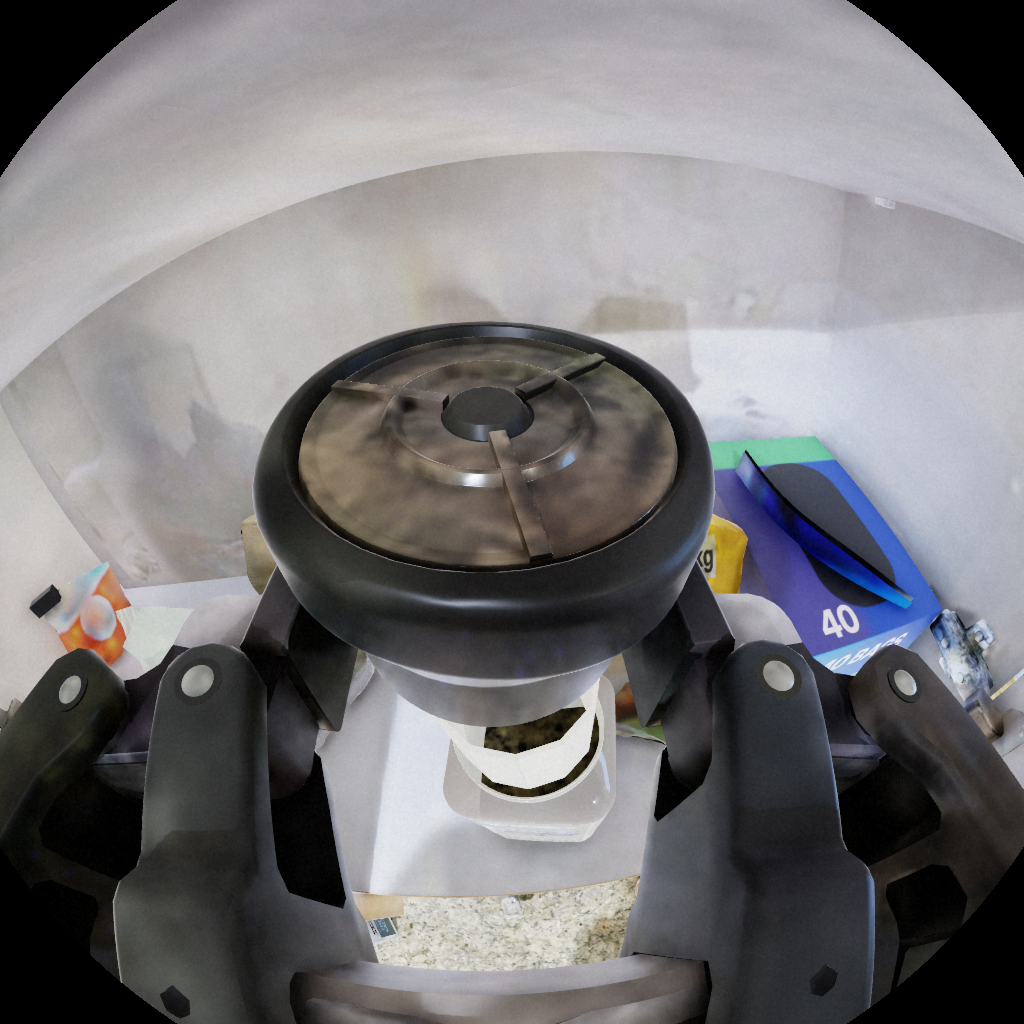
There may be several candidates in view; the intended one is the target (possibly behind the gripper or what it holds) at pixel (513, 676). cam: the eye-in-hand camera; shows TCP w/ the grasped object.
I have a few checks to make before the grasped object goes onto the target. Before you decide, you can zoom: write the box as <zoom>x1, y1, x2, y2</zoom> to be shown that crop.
<zoom>200, 310, 830, 940</zoom>
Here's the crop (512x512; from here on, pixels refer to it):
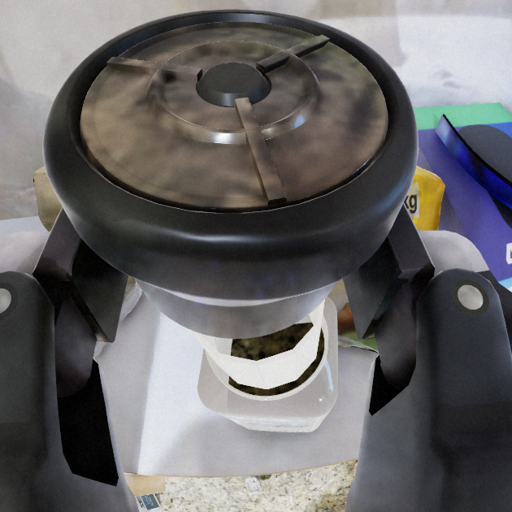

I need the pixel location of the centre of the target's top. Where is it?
(254, 297)

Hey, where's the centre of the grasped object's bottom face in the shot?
(236, 232)

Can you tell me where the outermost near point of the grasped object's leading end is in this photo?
(262, 337)

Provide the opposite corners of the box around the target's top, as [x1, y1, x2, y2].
[185, 241, 325, 363]

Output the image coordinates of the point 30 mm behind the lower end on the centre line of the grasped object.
(234, 123)

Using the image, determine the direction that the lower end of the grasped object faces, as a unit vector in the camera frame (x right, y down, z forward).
[-0.02, 0.69, 0.73]

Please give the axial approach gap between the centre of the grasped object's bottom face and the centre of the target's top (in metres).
0.033 m

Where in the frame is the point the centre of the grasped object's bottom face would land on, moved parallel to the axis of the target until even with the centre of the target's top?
(254, 298)

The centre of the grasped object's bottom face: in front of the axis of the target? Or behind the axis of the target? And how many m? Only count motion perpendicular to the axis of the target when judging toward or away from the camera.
0.000 m

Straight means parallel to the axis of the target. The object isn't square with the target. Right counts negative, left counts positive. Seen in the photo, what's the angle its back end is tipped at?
-7°

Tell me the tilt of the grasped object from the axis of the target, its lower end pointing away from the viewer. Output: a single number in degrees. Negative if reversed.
+7

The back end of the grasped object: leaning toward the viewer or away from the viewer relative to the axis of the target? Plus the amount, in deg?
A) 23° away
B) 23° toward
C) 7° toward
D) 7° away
C
